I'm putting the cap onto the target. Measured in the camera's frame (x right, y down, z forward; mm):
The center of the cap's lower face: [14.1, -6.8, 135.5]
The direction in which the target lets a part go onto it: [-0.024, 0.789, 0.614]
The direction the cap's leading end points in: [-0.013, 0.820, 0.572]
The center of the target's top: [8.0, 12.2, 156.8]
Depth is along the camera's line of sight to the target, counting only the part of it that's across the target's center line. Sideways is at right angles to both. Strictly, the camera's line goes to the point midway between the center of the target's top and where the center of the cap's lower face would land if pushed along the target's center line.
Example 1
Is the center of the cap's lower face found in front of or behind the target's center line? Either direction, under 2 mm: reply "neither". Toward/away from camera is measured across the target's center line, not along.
in front

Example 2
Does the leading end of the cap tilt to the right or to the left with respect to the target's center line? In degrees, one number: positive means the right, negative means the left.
0.9

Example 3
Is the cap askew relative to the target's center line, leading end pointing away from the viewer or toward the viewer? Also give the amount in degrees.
toward, 2.9°

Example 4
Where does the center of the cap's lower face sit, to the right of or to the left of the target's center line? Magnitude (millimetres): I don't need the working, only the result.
right, 6 mm
